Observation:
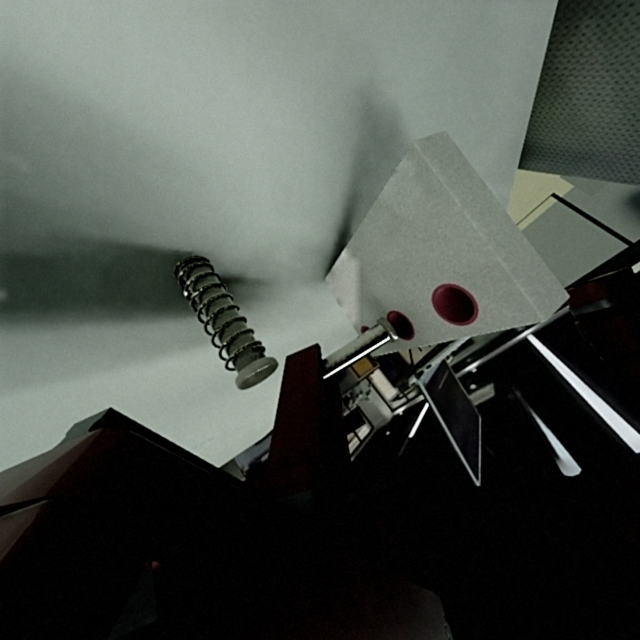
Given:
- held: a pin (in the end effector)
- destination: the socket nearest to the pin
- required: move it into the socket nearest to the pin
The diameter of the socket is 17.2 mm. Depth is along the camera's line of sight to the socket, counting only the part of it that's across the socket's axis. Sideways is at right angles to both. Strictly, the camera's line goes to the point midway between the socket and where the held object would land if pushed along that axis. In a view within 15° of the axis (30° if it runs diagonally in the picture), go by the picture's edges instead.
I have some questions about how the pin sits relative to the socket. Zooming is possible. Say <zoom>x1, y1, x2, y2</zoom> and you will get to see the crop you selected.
<zoom>290, 270, 430, 410</zoom>
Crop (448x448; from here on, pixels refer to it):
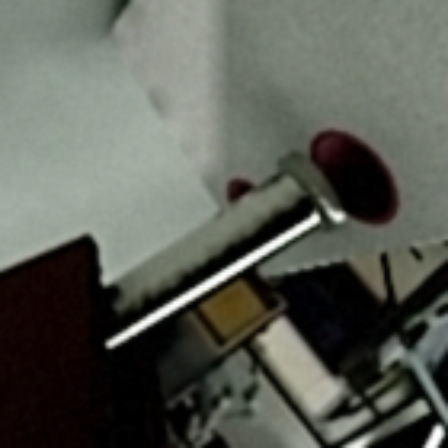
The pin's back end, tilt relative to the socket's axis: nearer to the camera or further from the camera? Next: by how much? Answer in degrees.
19° further
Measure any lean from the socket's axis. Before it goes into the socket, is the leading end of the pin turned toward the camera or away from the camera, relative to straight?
toward
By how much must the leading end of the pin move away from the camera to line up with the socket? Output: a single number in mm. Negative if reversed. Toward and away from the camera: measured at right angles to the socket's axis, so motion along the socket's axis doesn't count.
+2.1
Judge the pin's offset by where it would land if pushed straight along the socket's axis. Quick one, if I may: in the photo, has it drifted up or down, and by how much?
Up, 2.3 mm
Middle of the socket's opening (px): [351, 178]
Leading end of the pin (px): [318, 186]
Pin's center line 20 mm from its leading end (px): [226, 246]
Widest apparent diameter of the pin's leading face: 94 px
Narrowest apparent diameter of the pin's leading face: 22 px
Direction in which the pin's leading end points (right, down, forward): [0.84, -0.54, 0.01]
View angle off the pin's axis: 76°
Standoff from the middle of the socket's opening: 8.0 mm
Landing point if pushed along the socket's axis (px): [349, 164]
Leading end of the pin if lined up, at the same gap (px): [321, 199]
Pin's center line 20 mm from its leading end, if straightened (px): [236, 243]
